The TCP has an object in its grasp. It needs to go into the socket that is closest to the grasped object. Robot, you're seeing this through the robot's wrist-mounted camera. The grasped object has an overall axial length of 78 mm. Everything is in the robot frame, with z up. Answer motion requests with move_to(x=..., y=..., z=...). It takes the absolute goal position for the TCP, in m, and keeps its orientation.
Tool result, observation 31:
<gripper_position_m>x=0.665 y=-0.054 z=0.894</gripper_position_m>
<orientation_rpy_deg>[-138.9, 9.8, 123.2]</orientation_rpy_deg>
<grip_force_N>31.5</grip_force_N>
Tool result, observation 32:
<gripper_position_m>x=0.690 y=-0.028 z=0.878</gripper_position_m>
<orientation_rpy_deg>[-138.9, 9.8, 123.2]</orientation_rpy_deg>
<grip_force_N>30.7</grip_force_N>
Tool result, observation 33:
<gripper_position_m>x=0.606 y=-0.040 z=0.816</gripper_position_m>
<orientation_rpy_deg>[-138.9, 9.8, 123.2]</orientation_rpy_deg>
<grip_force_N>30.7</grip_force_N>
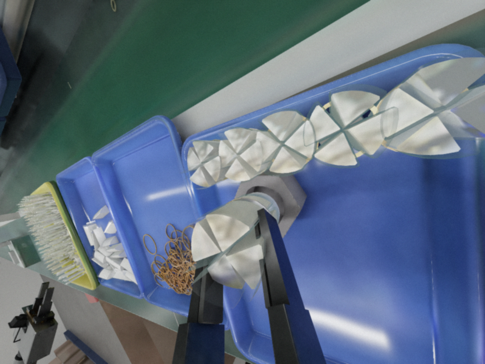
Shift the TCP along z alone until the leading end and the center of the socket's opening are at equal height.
move_to(x=0.606, y=-0.040, z=0.798)
